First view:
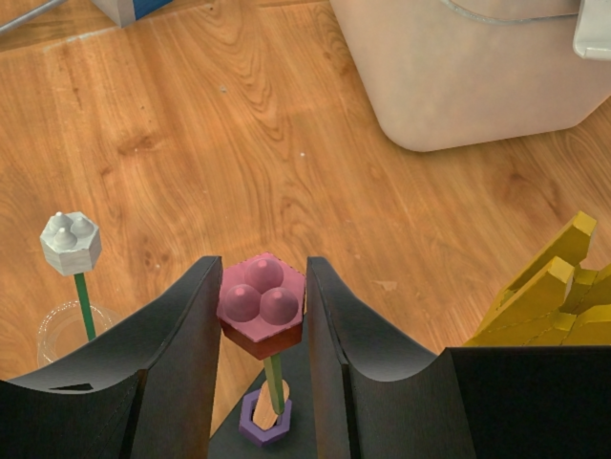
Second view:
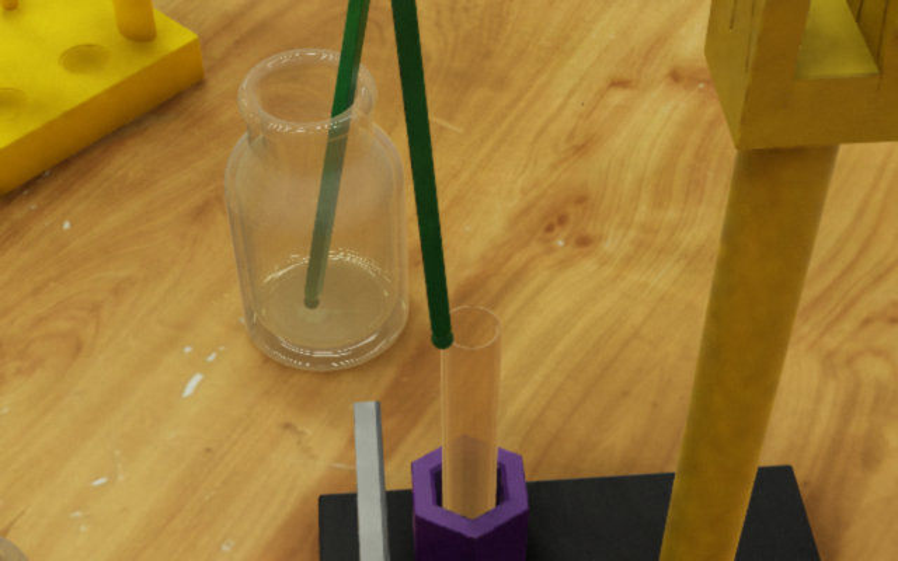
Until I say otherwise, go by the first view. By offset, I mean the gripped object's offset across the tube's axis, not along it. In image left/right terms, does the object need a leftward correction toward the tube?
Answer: Yes

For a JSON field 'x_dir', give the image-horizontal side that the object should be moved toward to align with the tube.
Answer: left

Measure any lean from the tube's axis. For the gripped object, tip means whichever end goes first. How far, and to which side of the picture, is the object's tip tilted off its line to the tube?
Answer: 7° to the right

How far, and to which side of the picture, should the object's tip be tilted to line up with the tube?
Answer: 7° to the left

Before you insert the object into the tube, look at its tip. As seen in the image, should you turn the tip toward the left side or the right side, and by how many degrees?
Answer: The left side, 7 degrees

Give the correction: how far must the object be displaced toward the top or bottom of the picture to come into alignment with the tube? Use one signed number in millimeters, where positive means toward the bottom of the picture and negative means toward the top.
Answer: -8.9 mm
